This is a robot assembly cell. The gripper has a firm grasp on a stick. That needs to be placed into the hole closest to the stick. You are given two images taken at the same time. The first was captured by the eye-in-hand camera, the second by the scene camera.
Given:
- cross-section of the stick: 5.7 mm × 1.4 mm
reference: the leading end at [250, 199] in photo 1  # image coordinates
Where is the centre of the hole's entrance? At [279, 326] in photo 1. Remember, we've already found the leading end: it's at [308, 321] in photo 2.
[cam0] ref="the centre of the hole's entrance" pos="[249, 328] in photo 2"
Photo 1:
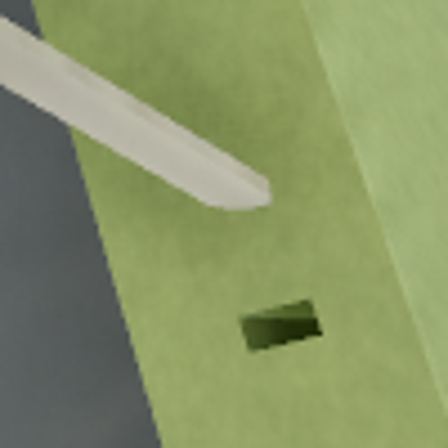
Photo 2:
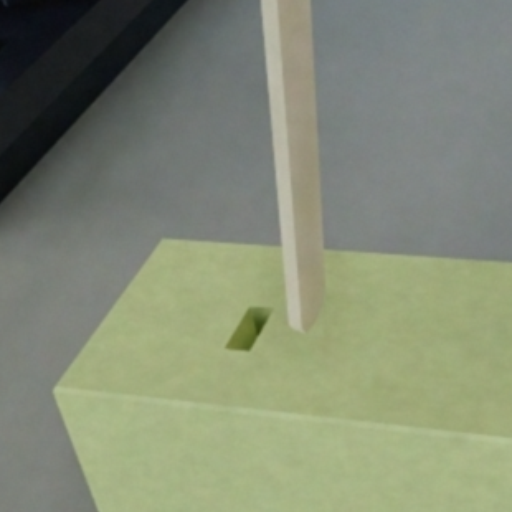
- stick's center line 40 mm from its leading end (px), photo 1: [11, 57]
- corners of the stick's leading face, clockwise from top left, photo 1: [223, 195], [276, 188], [278, 204], [225, 211]
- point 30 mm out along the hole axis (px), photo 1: [77, 319]
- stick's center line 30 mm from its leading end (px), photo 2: [292, 93]
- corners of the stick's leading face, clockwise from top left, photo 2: [312, 302], [324, 306], [304, 340], [292, 336]
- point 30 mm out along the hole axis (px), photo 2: [186, 84]
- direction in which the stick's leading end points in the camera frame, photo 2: [0.00, 0.70, 0.72]
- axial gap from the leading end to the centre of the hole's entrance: 5.2 mm
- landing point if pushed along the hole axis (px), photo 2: [317, 360]
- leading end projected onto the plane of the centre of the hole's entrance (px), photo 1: [283, 202]
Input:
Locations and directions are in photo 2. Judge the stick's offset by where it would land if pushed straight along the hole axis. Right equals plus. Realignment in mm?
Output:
-6.1 mm
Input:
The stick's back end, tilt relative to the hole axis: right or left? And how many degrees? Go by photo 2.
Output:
right, 5°
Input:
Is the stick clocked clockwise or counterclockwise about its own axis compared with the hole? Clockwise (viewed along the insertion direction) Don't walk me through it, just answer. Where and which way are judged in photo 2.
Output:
clockwise
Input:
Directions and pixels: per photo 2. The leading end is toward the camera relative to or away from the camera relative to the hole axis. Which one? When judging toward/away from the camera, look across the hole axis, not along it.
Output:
toward
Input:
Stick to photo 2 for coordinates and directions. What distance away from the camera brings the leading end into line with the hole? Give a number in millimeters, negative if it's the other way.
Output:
8.1
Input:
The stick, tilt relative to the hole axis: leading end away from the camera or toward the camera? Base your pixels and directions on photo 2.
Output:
away
